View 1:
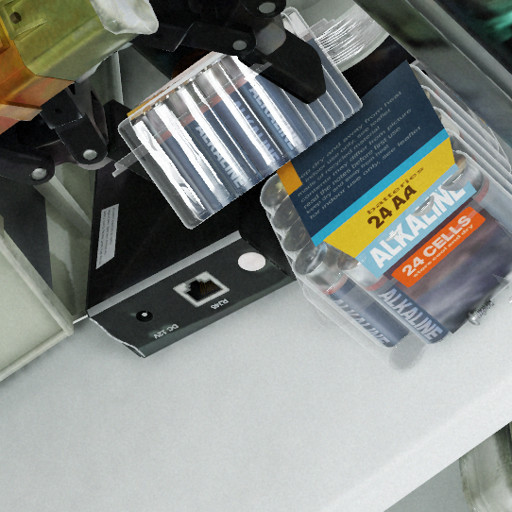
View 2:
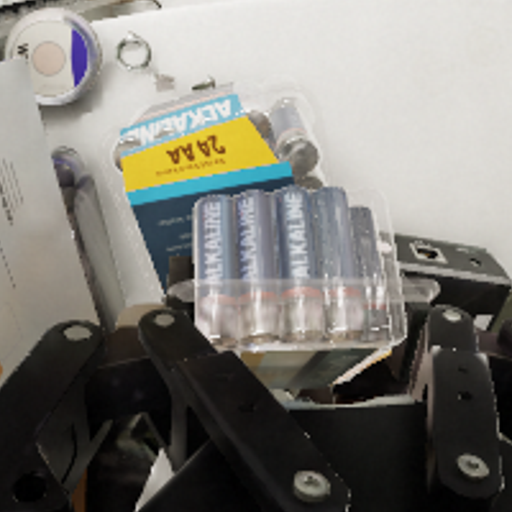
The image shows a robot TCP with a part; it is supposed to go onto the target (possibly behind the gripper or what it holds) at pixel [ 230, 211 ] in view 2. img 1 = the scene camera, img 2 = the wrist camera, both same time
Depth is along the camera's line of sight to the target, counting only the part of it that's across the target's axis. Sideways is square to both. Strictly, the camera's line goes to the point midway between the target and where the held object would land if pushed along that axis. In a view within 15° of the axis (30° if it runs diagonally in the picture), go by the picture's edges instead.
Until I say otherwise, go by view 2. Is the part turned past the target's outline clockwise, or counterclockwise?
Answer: clockwise

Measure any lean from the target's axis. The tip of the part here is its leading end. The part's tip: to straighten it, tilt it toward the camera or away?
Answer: Away, by 36°.

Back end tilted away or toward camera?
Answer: away

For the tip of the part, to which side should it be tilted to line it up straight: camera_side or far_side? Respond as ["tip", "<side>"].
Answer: ["tip", "far_side"]

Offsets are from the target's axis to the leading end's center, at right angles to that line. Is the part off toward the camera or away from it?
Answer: toward

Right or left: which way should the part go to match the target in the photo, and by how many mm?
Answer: Left, 16.4 mm

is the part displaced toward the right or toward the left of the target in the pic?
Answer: toward the right

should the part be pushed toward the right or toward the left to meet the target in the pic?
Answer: toward the left
